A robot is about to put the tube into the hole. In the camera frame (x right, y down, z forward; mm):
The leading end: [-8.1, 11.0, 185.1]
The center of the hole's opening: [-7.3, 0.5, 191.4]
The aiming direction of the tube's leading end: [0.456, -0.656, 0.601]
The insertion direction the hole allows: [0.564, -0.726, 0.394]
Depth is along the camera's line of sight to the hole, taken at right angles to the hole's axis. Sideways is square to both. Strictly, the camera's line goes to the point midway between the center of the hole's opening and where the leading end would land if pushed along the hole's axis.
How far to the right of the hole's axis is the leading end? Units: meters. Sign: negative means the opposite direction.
0.006
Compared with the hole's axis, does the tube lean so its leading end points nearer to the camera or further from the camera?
Further
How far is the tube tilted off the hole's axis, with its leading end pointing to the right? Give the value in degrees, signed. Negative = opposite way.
-2
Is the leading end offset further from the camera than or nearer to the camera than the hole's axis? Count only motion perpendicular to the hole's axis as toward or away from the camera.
Nearer
